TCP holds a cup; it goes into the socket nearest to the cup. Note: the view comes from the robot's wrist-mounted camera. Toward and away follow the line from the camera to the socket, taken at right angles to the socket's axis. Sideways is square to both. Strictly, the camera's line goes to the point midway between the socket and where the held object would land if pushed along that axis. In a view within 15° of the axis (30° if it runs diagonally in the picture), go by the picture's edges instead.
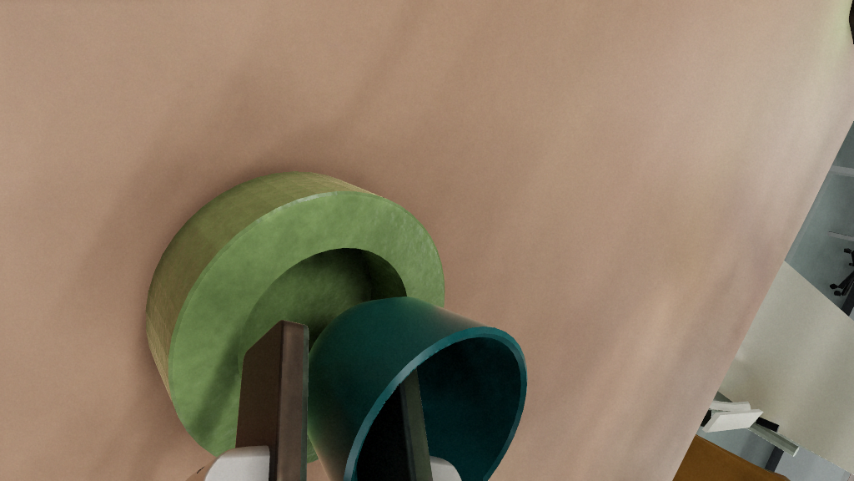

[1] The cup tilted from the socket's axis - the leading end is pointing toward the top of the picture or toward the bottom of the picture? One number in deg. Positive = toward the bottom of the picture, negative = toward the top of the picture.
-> 0

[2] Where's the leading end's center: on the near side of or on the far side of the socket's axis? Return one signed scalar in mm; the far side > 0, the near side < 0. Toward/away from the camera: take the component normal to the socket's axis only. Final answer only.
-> 15.0

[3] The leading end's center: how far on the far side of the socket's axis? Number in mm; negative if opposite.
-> 15.0

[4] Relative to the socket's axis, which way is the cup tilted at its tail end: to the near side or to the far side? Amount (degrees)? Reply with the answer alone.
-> 0 degrees

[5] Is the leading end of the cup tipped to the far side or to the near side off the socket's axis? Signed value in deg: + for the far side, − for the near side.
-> 0

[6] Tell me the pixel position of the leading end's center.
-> (363, 360)

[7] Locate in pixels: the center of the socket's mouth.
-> (332, 336)

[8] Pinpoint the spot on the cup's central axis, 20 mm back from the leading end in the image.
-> (397, 390)

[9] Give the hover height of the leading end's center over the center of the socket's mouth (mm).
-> 2.6

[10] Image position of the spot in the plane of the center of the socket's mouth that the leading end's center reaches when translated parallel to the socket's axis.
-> (359, 356)

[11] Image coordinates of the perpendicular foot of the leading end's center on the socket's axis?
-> (336, 340)
